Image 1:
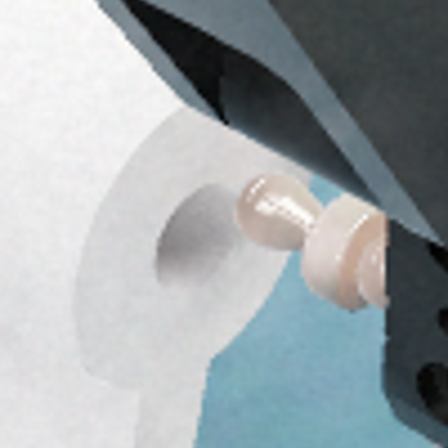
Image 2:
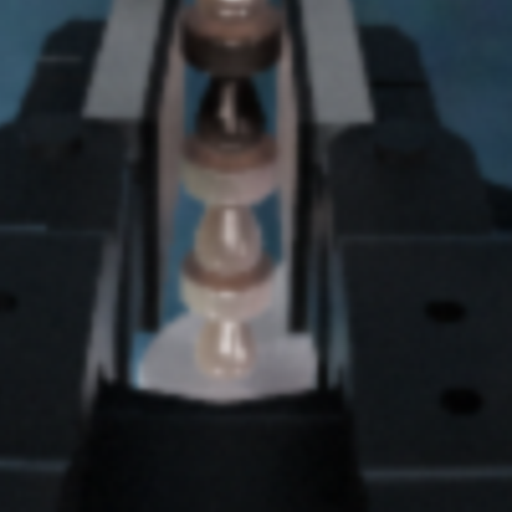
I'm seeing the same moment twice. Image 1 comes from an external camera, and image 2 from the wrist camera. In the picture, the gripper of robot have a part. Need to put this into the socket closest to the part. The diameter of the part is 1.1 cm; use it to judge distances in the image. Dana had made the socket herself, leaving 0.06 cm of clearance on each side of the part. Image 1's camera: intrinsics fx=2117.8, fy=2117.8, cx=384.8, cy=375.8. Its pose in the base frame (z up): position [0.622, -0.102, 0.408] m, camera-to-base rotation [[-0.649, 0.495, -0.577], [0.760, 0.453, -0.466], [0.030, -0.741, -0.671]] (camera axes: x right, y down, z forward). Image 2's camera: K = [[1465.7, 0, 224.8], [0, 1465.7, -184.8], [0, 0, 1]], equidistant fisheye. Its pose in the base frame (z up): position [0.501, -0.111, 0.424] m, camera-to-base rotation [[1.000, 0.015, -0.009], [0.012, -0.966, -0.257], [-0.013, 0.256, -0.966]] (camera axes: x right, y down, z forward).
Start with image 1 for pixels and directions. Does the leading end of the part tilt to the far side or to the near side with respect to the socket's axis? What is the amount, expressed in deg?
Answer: far side, 3°

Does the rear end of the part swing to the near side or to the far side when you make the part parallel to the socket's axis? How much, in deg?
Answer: far side, 3°

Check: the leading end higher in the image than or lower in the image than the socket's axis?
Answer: higher

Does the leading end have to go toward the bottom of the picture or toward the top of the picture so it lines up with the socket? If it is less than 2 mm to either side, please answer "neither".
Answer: down

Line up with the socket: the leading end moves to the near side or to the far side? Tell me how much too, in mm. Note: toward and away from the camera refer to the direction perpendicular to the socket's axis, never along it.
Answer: near side, 3 mm

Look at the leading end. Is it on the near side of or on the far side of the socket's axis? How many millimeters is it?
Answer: far side, 3 mm
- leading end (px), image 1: (252, 200)
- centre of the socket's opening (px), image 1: (198, 238)
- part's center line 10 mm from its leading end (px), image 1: (327, 237)
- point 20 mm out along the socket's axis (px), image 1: (350, 328)
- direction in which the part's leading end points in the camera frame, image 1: [-0.76, -0.41, 0.51]
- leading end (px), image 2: (226, 368)
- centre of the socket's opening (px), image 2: (280, 368)
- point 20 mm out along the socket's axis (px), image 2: (285, 231)
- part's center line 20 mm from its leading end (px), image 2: (228, 234)
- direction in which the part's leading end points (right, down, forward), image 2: [-0.01, 0.95, 0.31]
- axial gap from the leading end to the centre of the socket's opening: 1 mm
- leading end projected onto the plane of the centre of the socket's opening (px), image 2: (226, 376)
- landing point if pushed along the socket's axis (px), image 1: (243, 194)
